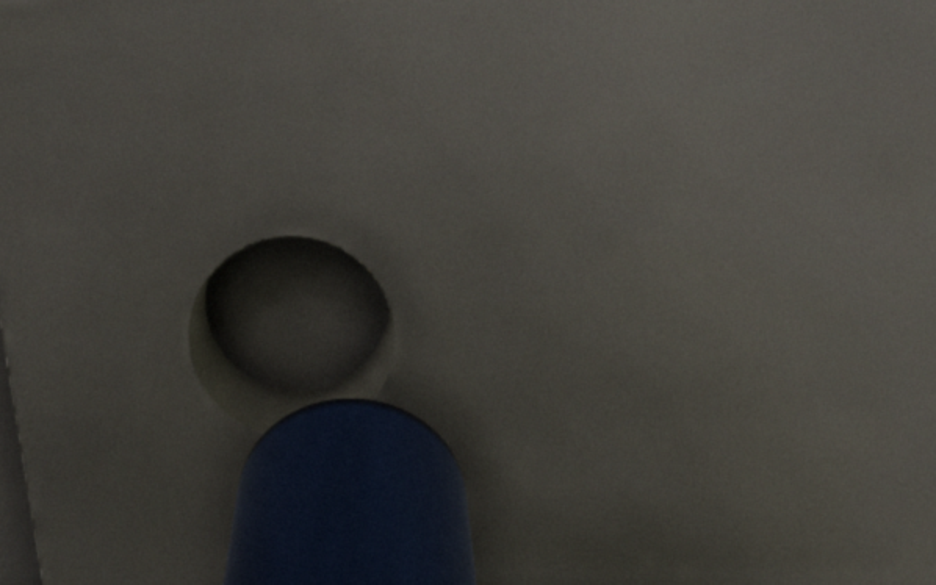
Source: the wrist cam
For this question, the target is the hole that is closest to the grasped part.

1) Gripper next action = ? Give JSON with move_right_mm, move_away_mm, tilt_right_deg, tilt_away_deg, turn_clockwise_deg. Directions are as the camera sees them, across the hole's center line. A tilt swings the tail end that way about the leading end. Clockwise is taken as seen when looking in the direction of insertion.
{"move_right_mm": -5.4, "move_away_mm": -6.1, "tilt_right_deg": 0, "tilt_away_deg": -11, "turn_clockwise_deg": 0}
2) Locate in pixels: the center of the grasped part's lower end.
(351, 497)
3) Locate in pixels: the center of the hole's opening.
(291, 337)
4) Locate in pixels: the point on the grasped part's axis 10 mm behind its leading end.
(350, 582)
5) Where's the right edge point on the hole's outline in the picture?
(394, 345)
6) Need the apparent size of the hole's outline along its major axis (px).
205 px
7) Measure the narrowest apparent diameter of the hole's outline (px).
198 px
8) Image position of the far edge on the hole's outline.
(284, 437)
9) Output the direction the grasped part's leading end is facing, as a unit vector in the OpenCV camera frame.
[0.03, -0.28, 0.96]
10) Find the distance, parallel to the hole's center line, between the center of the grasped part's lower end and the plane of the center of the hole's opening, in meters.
Hard to tell when looking along the axis: roughly 0.010 to 0.024 m. A look from the side would settle it.
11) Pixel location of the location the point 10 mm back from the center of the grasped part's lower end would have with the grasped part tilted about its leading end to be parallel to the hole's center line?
(351, 554)
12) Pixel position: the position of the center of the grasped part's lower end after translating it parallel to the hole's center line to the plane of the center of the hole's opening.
(352, 414)
